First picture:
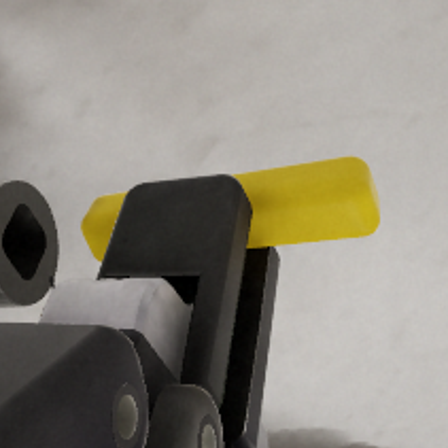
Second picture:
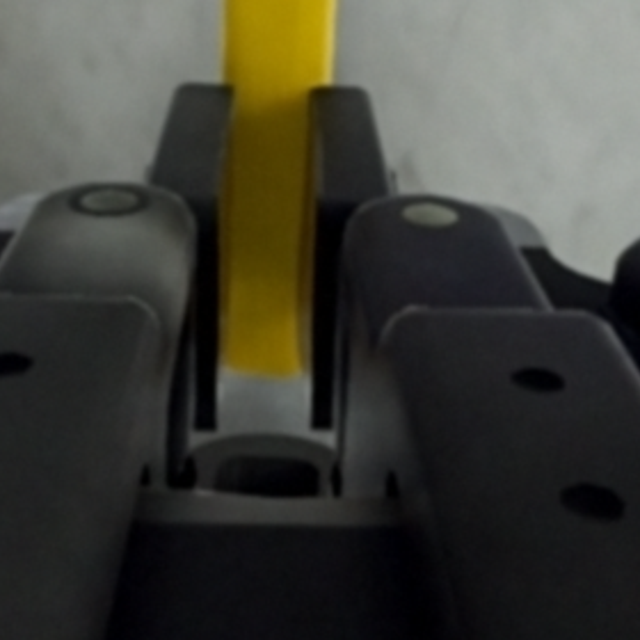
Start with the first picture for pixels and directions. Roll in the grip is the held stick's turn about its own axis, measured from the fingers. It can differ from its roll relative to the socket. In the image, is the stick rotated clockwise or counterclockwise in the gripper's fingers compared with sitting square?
clockwise
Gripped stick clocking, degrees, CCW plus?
-12.8°
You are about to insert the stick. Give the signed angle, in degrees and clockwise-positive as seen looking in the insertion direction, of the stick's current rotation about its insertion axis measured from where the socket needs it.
+8.0°
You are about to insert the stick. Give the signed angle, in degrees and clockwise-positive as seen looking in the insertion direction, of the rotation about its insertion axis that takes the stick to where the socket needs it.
-8.0°
